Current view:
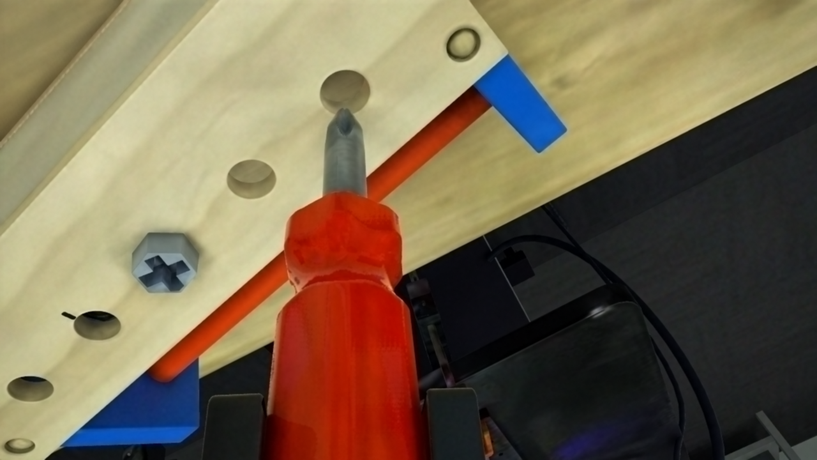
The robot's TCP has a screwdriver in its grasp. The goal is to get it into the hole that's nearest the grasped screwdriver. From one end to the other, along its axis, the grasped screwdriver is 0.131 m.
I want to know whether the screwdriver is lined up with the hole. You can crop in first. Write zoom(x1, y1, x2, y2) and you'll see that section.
zoom(290, 60, 440, 210)
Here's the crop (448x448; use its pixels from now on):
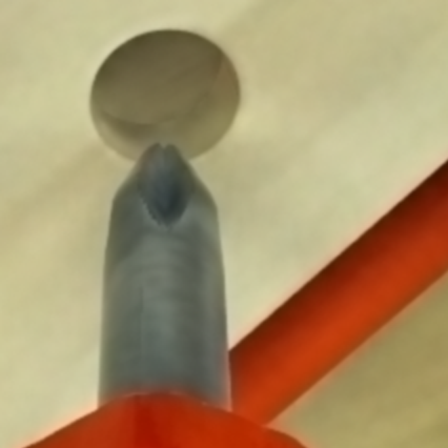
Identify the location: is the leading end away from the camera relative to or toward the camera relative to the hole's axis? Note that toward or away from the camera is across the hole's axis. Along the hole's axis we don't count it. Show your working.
Leading end at (163, 161), hole at (165, 100)
Gap along the axis ≈ 13.6 mm
Pushed straight in, it lands at (140, 94)
Its miss has a component of 14.2 px toward the camera
Scale that way ≈ 9.22 px/mm
Offset = 14.2 / 9.22 = 1.5 mm
Answer: Toward
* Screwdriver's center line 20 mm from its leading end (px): (163, 279)
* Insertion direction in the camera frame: [-0.24, -0.62, 0.75]
